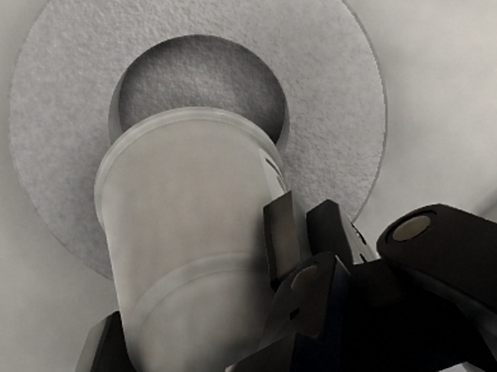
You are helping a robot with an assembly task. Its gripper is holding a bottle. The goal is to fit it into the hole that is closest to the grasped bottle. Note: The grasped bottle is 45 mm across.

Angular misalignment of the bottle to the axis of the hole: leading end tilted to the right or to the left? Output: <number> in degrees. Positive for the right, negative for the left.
-9

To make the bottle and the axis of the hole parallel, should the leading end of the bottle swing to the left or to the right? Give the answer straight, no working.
Right

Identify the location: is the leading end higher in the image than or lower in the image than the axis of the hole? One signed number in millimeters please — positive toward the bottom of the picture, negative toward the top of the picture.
10.8

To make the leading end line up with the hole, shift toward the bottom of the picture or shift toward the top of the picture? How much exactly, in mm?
Up, 10.8 mm

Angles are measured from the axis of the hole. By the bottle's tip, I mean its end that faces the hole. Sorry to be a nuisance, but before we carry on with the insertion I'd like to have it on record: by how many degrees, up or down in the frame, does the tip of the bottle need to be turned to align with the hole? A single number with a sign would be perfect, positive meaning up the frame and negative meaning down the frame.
-17°
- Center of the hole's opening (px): (199, 124)
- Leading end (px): (191, 189)
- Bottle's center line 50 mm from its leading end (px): (221, 333)
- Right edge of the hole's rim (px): (289, 123)

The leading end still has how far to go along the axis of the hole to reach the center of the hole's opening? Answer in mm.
Hard to tell from nearly end-on: roughly 18 to 42 mm. A look from the side would settle it.
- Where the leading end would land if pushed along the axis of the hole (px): (194, 165)
